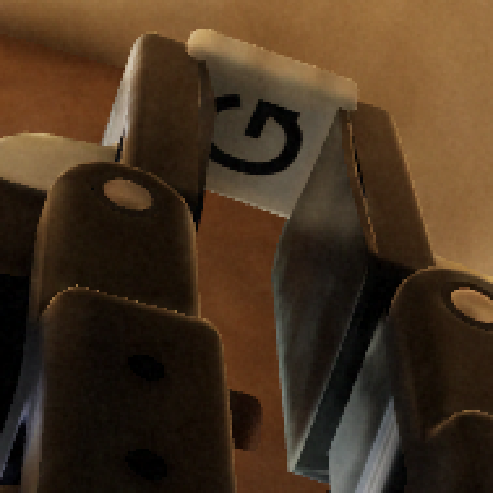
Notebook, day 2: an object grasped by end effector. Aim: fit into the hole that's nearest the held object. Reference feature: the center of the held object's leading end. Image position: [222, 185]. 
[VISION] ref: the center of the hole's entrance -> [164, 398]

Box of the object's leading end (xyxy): [138, 144, 303, 227]
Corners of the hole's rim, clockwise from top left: [73, 343], [263, 398], [260, 455], [61, 397]
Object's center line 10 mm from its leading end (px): [250, 121]
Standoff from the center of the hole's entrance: 25.4 mm
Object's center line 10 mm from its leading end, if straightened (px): [247, 112]
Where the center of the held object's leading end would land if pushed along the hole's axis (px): [162, 357]
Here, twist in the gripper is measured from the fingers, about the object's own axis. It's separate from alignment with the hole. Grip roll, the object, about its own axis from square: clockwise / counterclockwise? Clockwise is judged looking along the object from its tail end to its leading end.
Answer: Clockwise
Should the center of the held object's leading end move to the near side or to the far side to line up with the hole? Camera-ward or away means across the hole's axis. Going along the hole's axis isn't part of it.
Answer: Near side
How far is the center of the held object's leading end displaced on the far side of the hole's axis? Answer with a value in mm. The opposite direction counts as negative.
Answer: 5.6
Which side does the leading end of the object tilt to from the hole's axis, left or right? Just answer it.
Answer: Left
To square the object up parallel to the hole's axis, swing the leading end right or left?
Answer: Right
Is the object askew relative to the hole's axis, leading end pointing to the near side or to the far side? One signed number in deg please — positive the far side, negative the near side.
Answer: 6
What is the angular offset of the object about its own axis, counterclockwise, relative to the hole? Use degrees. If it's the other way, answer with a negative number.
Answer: -1
